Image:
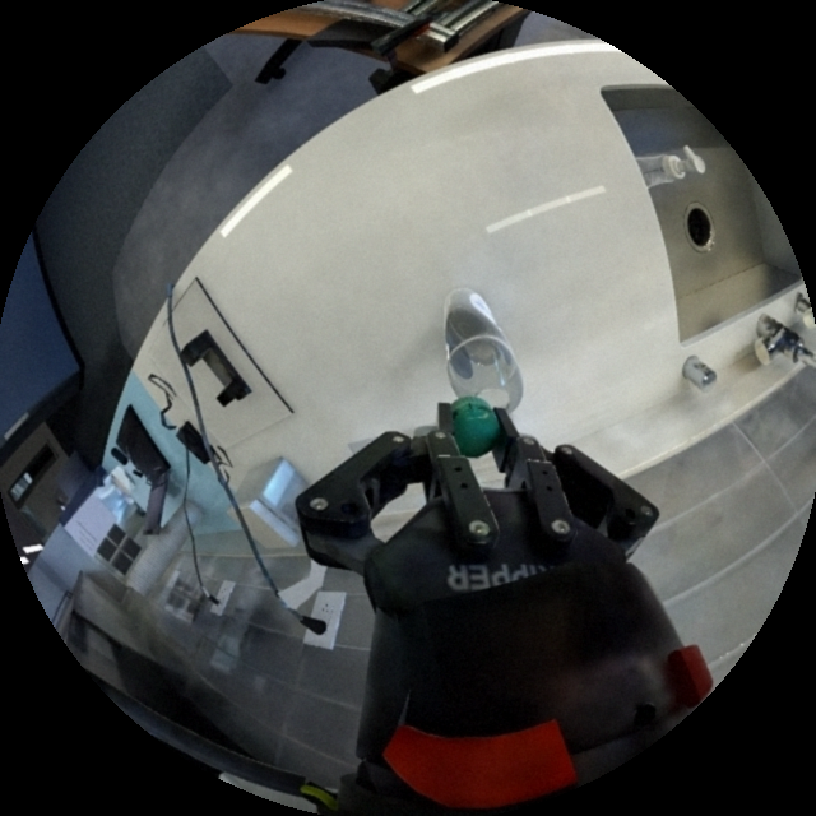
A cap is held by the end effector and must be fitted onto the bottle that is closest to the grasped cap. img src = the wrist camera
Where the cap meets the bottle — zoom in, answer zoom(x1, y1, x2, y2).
zoom(360, 340, 510, 490)
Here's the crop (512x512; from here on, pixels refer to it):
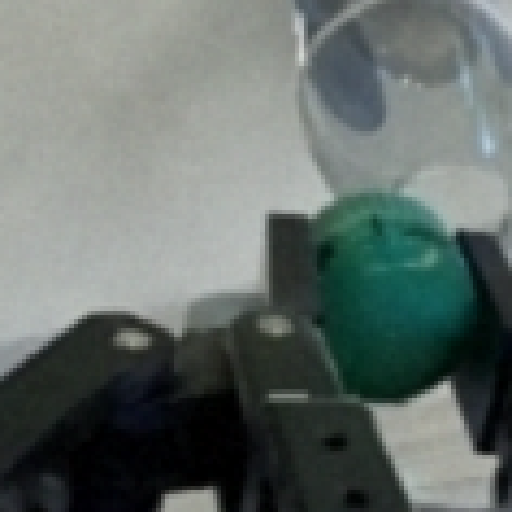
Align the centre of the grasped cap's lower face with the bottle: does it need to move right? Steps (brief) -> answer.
Leading end at (372, 271), bottle at (448, 206)
Gap along the axis ≈ 20.2 mm
Pushed straight on, it lands at (367, 208)
Its miss has a component of 80.3 px left
Scale that way ≈ 5.21 px/mm
Offset = 80.3 / 5.21 = 15.4 mm
Answer: Yes
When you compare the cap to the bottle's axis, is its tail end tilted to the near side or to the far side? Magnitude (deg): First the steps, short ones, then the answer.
Leading end at (372, 271)
20 mm back along its center line: (390, 323)
If it were straight, that would be at (378, 347)
The difference has a component of 19.0 px to the near side
At about 4.96 px/mm, that's 19.0 / 4.96 = 3.8 mm
Its tail end leans asin(3.8 / 20) = 11° that way, so its leading end points to the far side
Answer: 11 degrees to the near side
